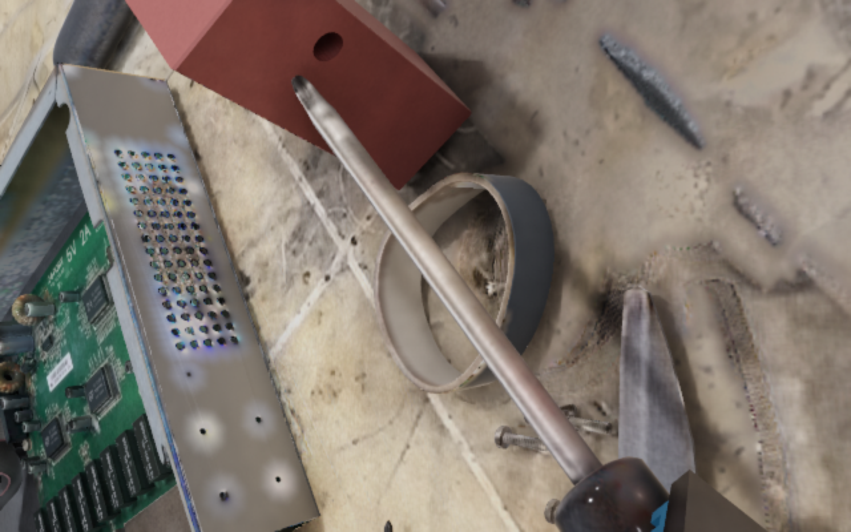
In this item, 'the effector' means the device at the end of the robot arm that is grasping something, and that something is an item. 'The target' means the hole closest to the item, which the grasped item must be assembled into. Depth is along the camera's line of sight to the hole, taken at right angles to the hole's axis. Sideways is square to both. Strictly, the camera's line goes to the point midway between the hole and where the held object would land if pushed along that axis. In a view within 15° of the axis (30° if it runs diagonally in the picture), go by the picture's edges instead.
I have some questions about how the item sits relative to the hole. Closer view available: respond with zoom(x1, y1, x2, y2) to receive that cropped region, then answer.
zoom(190, 0, 390, 200)
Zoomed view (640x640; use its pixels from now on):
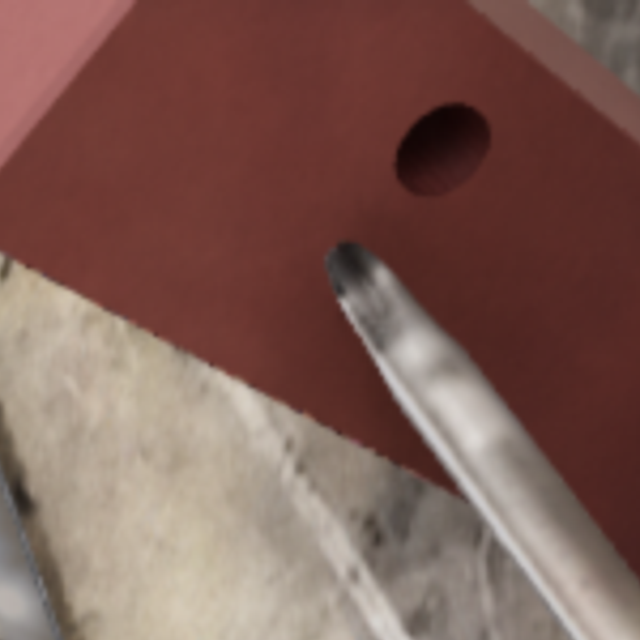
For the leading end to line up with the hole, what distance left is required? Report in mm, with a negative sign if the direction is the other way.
-9
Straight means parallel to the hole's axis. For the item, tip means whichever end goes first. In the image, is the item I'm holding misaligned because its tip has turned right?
Yes
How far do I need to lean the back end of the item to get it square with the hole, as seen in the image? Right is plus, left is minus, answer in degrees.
2°
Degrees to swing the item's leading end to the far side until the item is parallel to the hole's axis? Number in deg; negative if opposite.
1
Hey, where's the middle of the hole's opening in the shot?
(442, 150)
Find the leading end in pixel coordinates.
(336, 248)
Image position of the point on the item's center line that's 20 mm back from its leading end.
(483, 450)
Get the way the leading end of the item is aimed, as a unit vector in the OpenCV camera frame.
[-0.52, -0.72, 0.47]
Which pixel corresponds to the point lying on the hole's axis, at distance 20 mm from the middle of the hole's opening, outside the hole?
(598, 332)
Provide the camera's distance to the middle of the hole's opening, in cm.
17.5 cm
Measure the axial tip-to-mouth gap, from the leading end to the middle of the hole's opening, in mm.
4 mm
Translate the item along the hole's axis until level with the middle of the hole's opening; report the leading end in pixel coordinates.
(307, 211)
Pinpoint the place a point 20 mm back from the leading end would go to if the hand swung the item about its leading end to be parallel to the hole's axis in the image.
(490, 442)
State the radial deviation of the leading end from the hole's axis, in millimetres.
10 mm
